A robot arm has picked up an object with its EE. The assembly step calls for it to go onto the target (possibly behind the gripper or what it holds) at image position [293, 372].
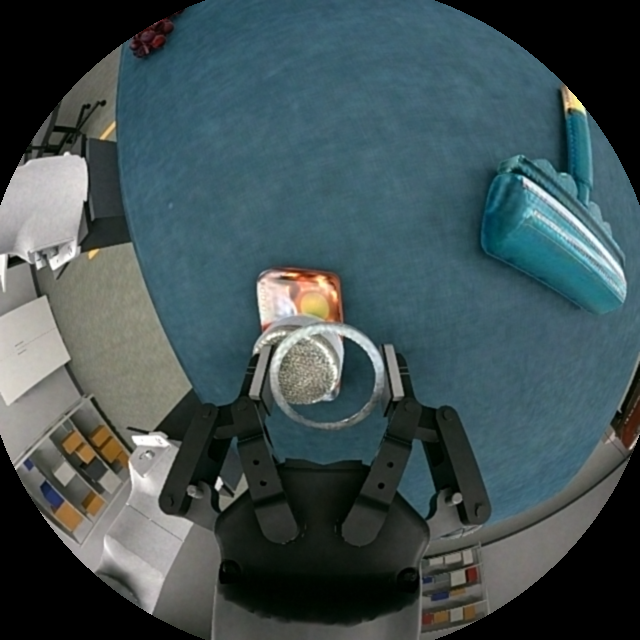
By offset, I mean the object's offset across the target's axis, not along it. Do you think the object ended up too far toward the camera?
Yes

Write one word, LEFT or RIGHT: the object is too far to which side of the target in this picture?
RIGHT

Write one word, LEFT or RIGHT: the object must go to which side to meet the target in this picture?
LEFT

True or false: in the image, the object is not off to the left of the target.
True

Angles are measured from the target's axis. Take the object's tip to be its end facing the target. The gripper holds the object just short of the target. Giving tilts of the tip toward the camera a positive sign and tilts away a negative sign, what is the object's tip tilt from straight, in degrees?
-16°
